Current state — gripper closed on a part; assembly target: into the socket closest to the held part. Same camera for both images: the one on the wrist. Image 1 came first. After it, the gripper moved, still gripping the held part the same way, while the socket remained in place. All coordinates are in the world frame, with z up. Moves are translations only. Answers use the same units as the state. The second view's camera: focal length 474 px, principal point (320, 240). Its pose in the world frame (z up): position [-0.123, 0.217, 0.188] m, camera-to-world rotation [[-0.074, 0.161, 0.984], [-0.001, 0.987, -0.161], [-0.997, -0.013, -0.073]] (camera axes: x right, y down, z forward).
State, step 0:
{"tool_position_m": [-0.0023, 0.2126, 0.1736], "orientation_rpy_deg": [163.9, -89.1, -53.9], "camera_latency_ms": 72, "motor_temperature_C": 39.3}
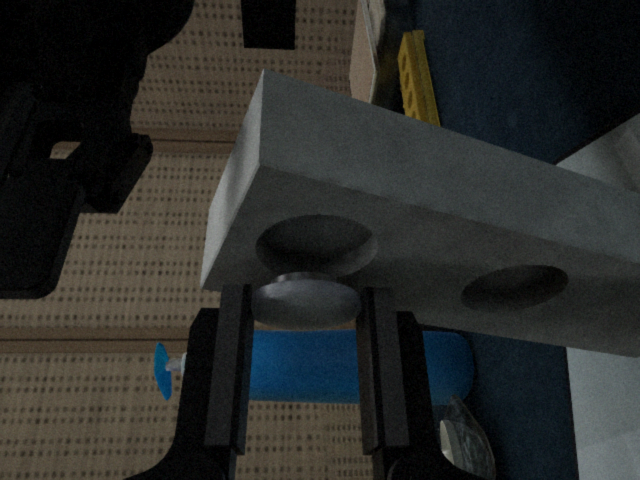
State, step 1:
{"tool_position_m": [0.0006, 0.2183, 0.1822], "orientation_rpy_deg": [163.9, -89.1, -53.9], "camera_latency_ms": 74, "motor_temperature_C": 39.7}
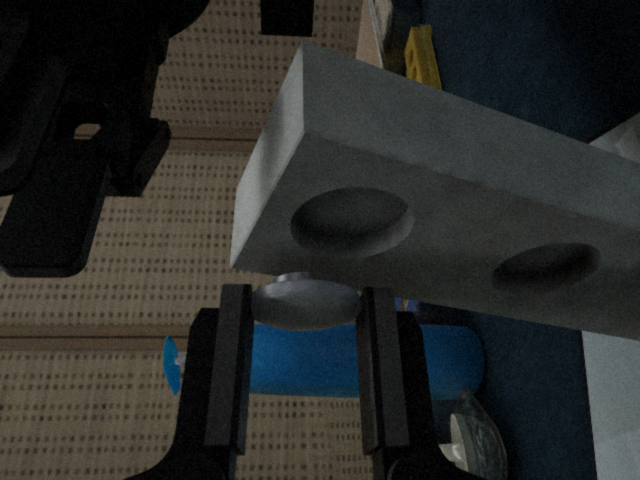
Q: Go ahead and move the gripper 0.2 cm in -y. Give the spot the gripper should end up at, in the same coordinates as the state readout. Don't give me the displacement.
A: [0.0006, 0.2163, 0.1822]
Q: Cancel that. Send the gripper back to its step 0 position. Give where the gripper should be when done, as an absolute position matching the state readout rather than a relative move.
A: [-0.0023, 0.2126, 0.1736]
